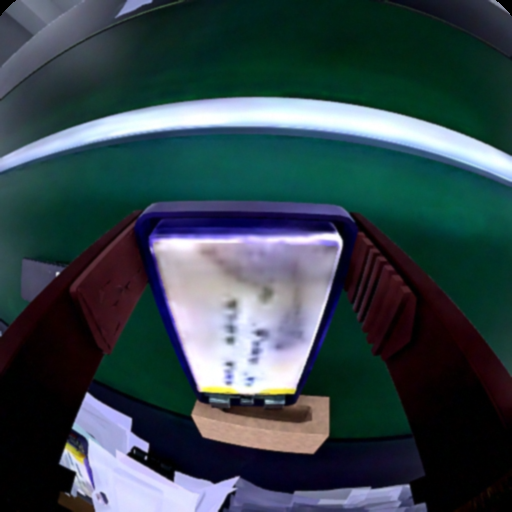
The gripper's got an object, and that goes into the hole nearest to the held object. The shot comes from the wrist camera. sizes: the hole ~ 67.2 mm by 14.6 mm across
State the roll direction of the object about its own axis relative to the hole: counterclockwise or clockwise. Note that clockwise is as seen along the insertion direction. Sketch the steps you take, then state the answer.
Across its leading end, its midline runs from [204, 399] to [289, 401]
Matched to the hole, that would run from [206, 393] to [289, 407]
So it's rolled about 10° counterclockwise
Final answer: counterclockwise
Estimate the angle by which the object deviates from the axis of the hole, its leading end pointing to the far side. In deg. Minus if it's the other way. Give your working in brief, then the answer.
Leading end at [247, 401]
50 mm back along its center line: [246, 370]
If it were straight, that would be at [245, 361]
The difference has a component of 8.1 px to the near side
At about 1.52 px/mm, that's 8.1 / 1.52 = 5.3 mm
Its tail end leans asin(5.3 / 50) = 6° that way, so its leading end points to the far side
Final answer: 6
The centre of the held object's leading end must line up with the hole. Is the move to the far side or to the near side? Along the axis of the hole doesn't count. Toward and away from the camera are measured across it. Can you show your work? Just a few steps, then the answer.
Leading end at [247, 401], hole at [263, 409]
Gap along the axis ≈ 2.3 mm
Pushed straight in, it lands at [247, 403]
Its miss has a component of 6.1 px to the far side
Scale that way ≈ 1.24 px/mm
Offset = 6.1 / 1.24 = 4.9 mm
Final answer: near side
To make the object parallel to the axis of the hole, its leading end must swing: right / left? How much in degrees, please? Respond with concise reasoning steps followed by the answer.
Leading end at [247, 401]
50 mm back along its center line: [246, 370]
If it were straight, that would be at [245, 361]
The difference has a component of 1.1 px right
At about 1.9 px/mm, that's 1.1 / 1.9 = 0.6 mm
Its tail end leans asin(0.6 / 50) = 1° that way, so its leading end points left
Final answer: right, 1 deg
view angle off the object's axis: 20 deg
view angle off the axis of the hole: 24 deg
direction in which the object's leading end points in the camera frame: [-0.02, 0.81, 0.58]
